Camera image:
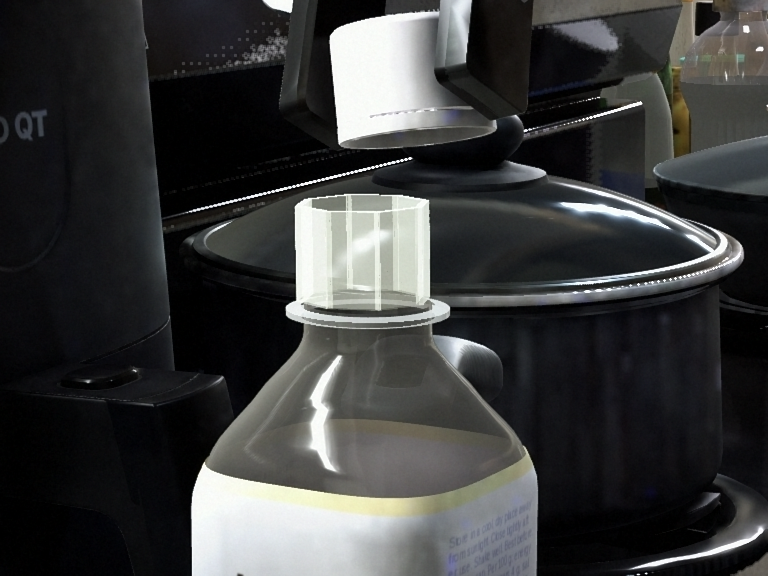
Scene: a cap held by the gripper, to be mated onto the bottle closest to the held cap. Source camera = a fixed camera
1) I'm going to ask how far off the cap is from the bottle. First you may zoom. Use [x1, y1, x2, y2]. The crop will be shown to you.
[200, 0, 630, 430]
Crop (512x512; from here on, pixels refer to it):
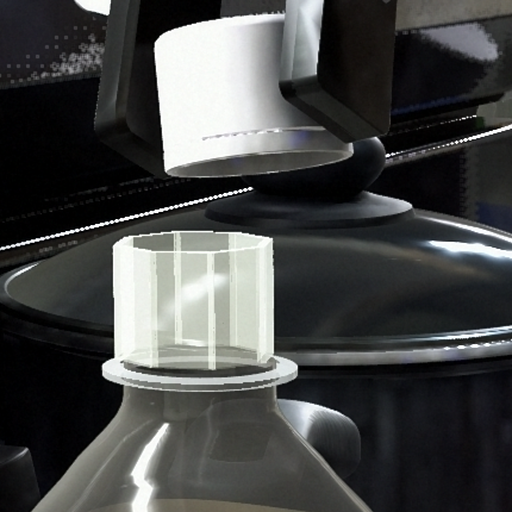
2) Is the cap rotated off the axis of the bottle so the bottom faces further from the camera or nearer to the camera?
Nearer
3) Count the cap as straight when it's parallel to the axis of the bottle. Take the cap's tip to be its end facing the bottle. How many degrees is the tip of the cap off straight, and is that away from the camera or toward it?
11°, toward the camera
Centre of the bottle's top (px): (192, 240)
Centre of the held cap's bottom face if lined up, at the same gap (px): (191, 171)
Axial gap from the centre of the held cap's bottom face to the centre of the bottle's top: 11.2 mm
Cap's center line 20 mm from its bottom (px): (246, 45)
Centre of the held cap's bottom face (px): (259, 166)
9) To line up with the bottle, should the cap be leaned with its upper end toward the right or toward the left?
Its upper end should be leaned toward the right.
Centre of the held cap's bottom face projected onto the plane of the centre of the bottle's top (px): (260, 234)
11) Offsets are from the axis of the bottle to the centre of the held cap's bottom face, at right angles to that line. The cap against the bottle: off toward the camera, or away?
away
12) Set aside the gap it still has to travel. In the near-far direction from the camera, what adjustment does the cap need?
Move it nearer the camera.
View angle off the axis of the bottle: 83°
